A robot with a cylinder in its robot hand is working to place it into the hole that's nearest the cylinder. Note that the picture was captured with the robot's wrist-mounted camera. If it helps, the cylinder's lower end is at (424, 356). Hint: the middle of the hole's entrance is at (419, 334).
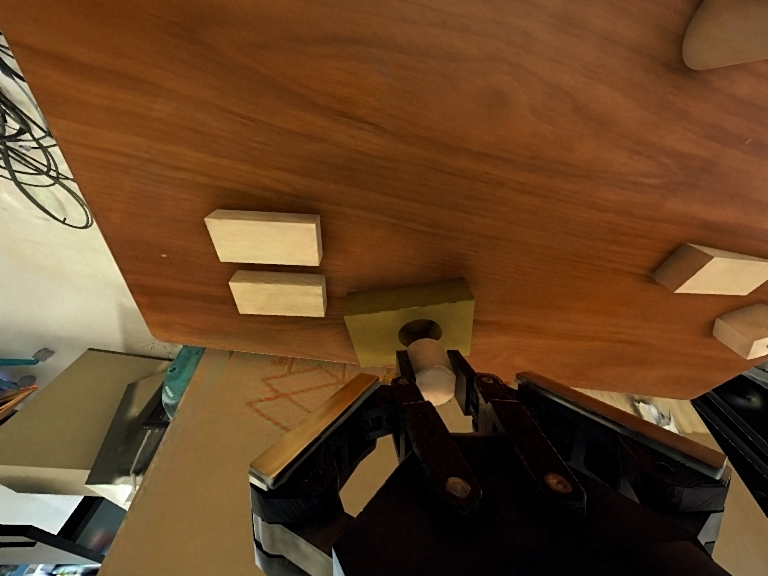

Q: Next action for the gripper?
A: Tilt the cylinder's back end 3° left and 16° farther from the camera, pivoting on its leading end. Shift the cylinder 3.2 mm closer to the camera. Then guide it straight in.
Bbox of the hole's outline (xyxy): [398, 319, 442, 348]
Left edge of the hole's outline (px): (398, 338)
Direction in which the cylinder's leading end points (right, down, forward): [-0.03, -0.36, 0.93]
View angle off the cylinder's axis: 37°
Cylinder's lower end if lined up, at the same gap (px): (423, 353)
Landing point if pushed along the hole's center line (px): (421, 337)
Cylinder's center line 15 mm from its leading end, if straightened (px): (428, 375)
